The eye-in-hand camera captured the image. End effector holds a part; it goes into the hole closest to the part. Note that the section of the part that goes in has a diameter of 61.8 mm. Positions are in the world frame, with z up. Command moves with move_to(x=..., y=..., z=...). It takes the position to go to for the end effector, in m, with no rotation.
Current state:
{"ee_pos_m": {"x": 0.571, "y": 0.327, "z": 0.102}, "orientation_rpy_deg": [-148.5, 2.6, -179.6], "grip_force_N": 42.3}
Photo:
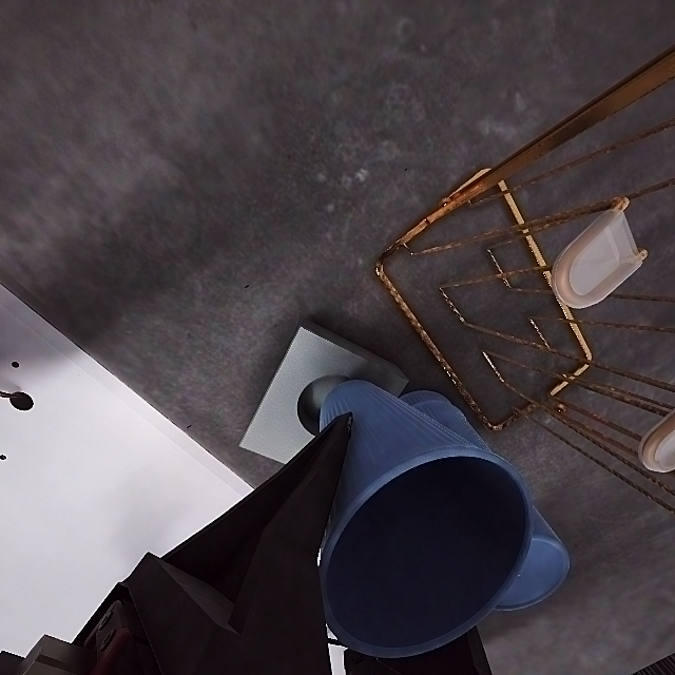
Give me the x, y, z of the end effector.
{"x": 0.571, "y": 0.327, "z": 0.102}
